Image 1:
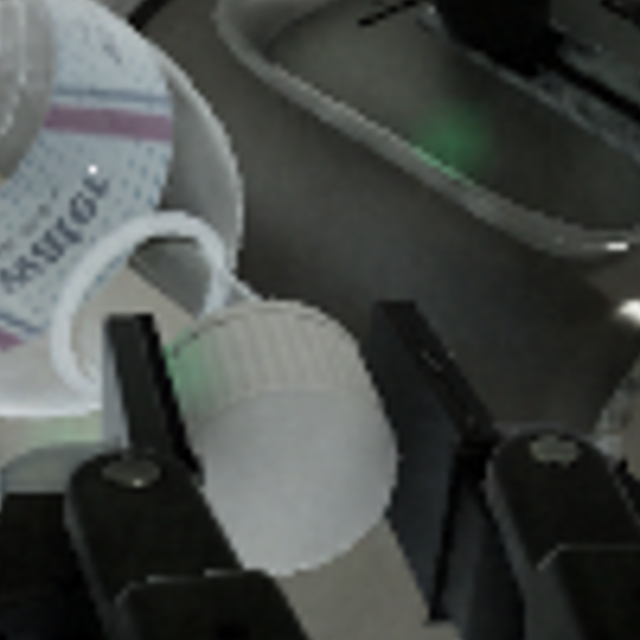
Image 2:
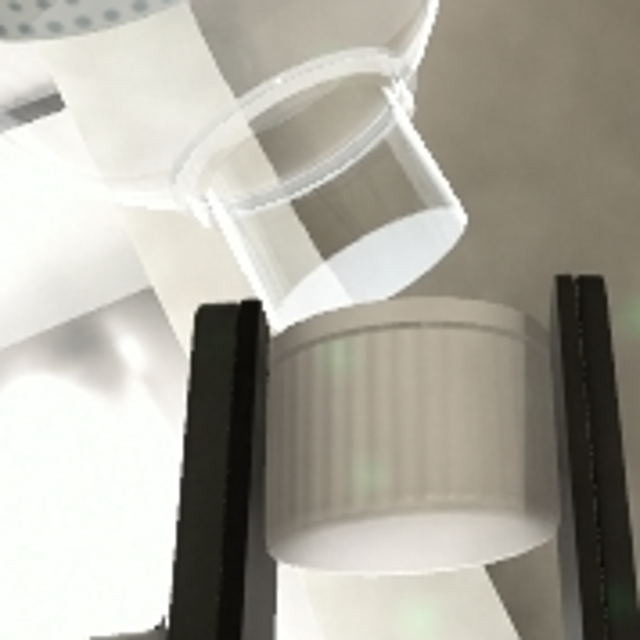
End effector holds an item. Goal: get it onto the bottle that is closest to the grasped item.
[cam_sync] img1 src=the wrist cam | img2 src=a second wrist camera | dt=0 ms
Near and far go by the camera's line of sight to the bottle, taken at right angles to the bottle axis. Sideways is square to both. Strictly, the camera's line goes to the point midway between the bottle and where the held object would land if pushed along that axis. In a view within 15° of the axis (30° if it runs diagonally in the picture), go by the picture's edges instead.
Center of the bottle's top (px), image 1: (215, 374)
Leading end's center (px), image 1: (255, 398)
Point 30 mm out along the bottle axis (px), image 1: (366, 508)
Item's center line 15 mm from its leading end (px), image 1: (278, 470)
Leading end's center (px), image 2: (408, 350)
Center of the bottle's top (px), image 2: (372, 273)
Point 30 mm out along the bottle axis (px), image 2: (525, 539)
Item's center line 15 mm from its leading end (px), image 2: (413, 509)
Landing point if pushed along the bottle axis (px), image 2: (362, 269)
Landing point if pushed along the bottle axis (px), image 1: (210, 359)
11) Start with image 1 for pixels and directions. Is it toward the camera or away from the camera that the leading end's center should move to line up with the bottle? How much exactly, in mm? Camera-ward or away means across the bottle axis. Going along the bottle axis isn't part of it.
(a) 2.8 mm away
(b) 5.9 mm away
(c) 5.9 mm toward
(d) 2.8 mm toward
a
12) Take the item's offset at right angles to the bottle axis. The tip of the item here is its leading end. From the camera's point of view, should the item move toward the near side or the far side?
Toward the far side.
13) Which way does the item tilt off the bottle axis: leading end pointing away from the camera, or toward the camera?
Away
